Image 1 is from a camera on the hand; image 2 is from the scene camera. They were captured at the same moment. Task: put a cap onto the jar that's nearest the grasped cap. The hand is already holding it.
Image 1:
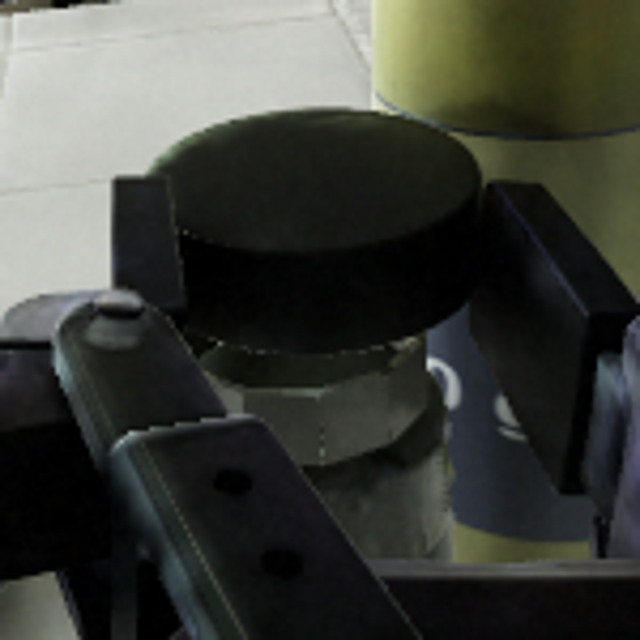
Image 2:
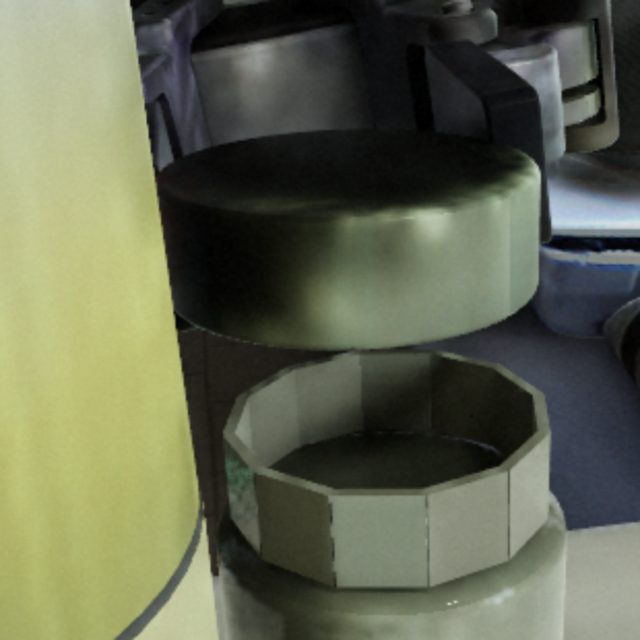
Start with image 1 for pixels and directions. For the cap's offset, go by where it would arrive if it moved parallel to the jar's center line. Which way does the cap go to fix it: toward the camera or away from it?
Away from the camera, 9 mm.
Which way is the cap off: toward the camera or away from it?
Toward the camera, 9 mm.
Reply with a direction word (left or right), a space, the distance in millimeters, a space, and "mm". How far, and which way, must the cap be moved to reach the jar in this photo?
left 3 mm
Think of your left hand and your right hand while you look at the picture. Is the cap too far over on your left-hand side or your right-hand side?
It's too far over on the right-hand side.
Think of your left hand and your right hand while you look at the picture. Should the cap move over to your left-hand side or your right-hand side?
It should move over to the left-hand side.
